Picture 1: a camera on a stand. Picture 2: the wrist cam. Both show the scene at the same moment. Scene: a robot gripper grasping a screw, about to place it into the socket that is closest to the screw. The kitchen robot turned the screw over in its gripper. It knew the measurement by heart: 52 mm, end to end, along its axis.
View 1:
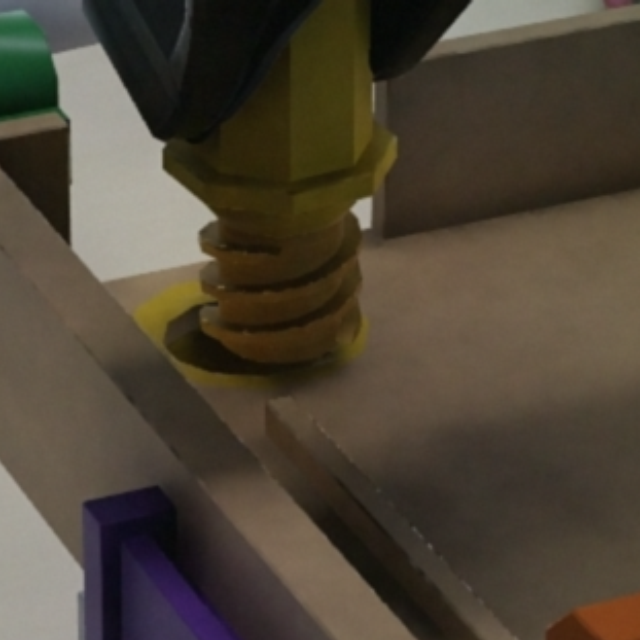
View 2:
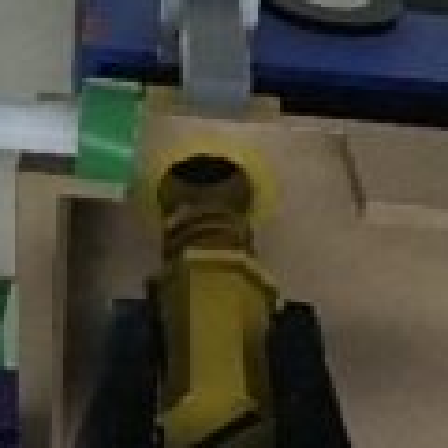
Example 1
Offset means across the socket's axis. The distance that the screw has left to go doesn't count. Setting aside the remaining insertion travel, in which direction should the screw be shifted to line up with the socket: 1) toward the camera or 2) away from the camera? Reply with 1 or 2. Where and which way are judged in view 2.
1
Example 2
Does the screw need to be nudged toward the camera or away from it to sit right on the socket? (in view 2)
Toward it
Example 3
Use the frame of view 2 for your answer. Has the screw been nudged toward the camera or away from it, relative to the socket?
Away from it
